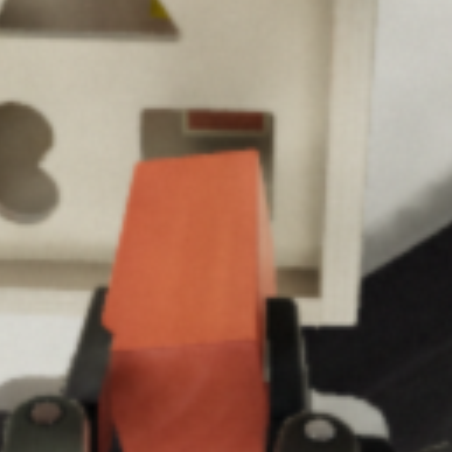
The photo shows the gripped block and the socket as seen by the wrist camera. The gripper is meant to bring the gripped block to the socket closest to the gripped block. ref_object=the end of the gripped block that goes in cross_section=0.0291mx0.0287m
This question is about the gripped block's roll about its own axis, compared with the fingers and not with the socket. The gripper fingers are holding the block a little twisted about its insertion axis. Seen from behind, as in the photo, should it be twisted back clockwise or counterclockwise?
Clockwise

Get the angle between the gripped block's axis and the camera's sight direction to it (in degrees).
36.2 degrees

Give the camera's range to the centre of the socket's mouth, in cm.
25.7 cm

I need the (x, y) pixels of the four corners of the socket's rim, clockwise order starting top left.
(139, 108), (274, 111), (272, 224), (144, 219)

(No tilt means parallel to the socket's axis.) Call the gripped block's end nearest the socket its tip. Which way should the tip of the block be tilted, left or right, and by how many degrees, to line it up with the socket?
Right, 1.5 degrees

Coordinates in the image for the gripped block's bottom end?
(205, 205)

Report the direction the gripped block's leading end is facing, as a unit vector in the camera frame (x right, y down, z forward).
[0.05, -0.41, 0.91]

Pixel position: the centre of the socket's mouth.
(207, 167)

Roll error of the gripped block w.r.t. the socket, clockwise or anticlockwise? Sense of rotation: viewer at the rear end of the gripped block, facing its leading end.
Anticlockwise

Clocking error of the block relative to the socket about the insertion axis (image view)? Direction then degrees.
CCW 8.7 deg

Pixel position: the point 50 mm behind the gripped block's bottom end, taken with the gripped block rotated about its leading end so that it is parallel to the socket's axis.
(187, 364)

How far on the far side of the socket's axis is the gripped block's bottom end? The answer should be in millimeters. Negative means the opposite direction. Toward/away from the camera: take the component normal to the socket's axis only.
-7.6

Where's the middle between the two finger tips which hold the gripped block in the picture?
(195, 337)

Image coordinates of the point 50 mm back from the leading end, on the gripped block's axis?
(194, 365)

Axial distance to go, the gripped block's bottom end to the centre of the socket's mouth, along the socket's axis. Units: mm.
26.7 mm
